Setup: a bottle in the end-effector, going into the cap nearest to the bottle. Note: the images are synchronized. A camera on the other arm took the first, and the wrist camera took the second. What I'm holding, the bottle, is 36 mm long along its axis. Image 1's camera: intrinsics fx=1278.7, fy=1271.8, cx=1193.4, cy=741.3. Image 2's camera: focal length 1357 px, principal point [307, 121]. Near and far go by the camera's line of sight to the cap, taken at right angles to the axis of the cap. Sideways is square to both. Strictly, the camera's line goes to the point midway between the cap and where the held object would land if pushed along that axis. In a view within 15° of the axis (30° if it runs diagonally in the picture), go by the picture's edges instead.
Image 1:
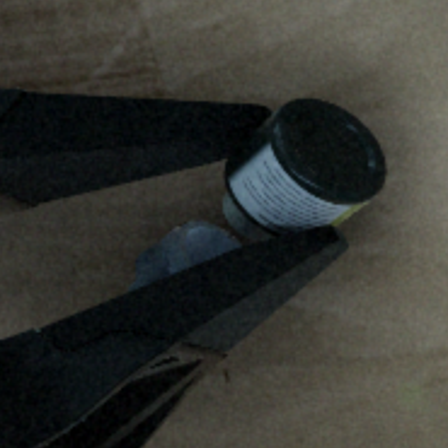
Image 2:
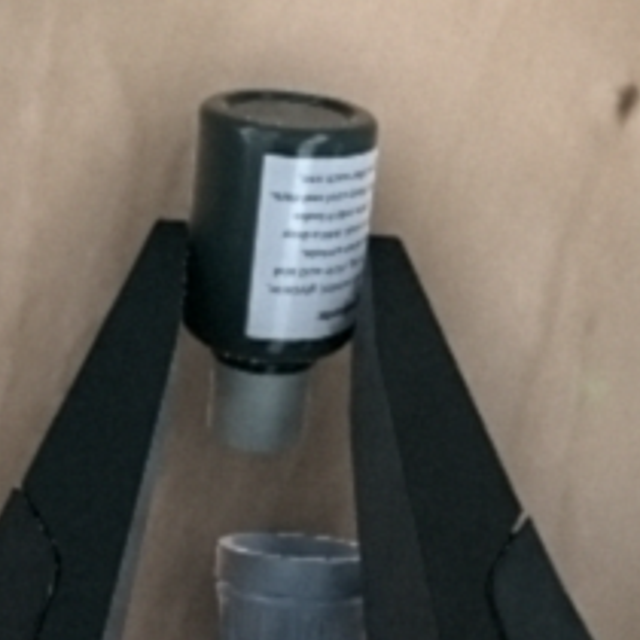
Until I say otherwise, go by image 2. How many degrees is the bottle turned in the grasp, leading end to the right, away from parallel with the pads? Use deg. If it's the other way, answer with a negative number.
0
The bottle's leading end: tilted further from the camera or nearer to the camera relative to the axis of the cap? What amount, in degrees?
Further, 22°
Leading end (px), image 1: [254, 214]
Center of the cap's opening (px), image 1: [221, 263]
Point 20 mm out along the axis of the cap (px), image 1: [298, 228]
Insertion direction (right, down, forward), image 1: [-0.94, 0.26, 0.22]
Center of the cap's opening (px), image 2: [297, 546]
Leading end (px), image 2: [256, 427]
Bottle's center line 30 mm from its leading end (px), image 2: [284, 163]
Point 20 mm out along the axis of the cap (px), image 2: [312, 358]
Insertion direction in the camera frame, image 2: [-0.08, 0.99, -0.15]
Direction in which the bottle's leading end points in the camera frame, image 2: [-0.10, 0.96, 0.24]
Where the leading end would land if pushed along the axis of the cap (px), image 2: [247, 542]
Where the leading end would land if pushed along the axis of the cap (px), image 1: [208, 235]
